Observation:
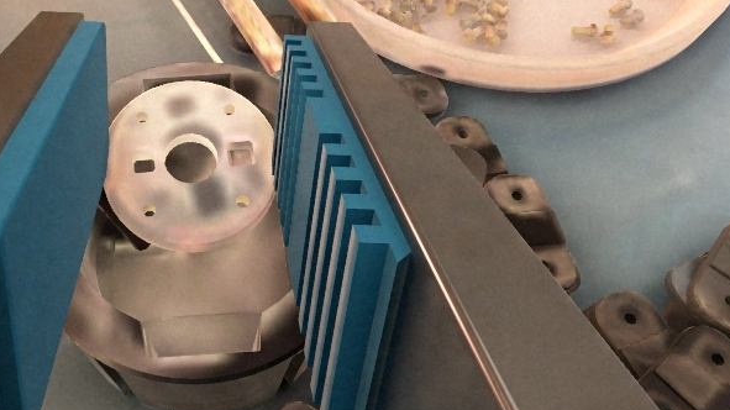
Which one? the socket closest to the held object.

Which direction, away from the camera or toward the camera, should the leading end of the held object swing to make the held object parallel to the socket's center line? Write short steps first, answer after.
Leading end at (190, 165)
10 mm back along its center line: (191, 136)
If it were straight, that would be at (187, 130)
The difference has a component of 6.6 px toward the camera
At about 6.51 px/mm, that's 6.6 / 6.51 = 1.0 mm
Its upper end leans asin(1.0 / 10) = 6° that way, so its leading end points away from the camera
So: toward
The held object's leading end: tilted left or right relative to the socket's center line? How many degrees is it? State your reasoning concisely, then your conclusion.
Leading end at (190, 165)
10 mm back along its center line: (191, 136)
If it were straight, that would be at (187, 130)
The difference has a component of 3.3 px right
At about 7.6 px/mm, that's 3.3 / 7.6 = 0.4 mm
Its upper end leans asin(0.4 / 10) = 2° that way, so its leading end points left
So: 2 degrees left
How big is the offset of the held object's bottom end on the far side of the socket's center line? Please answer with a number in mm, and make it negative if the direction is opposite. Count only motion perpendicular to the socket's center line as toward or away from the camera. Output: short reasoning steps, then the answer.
Leading end at (190, 165), socket at (193, 198)
Gap along the axis ≈ 2.5 mm
Pushed straight in, it lands at (191, 173)
Its miss has a component of 24.9 px away from the camera
Scale that way ≈ 6.11 px/mm
Offset = 24.9 / 6.11 = 4.1 mm
So: 4.1
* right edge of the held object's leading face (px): (277, 158)
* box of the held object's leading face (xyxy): [102, 88, 278, 252]
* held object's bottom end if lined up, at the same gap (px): (192, 190)
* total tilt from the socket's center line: 6 degrees
